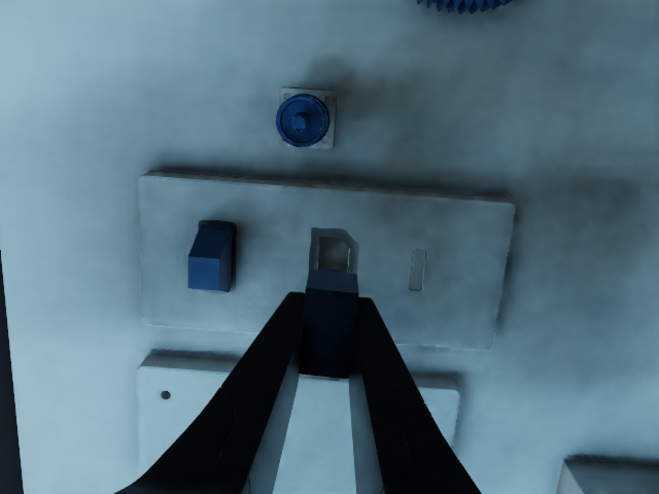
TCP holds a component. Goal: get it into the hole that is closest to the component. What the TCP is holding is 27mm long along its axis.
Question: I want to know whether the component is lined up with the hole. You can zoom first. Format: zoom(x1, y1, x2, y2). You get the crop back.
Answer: zoom(240, 230, 400, 390)
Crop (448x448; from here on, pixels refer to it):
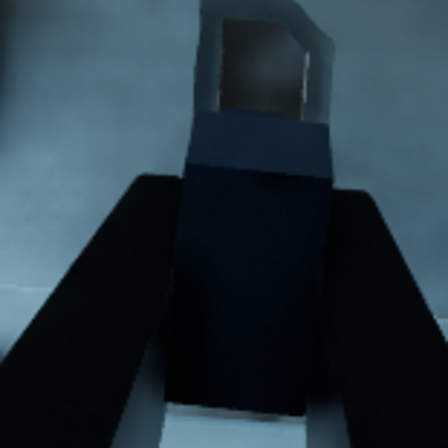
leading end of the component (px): [253, 190]
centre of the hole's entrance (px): [261, 99]
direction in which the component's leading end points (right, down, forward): [0.03, -0.22, 0.98]
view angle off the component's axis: 18 degrees
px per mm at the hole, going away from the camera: 8.4
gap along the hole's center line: 24.5 mm
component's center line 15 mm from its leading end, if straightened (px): [249, 250]
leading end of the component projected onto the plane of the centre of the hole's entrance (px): [258, 114]
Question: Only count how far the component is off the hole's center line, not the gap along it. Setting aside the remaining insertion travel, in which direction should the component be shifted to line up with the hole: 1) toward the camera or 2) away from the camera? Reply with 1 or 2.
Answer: 1
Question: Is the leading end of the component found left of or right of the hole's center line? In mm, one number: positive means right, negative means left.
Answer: -0.2
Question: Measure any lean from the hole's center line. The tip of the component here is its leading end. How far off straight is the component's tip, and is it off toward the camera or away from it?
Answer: 3°, away from the camera
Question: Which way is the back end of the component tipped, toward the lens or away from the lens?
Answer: Toward the lens
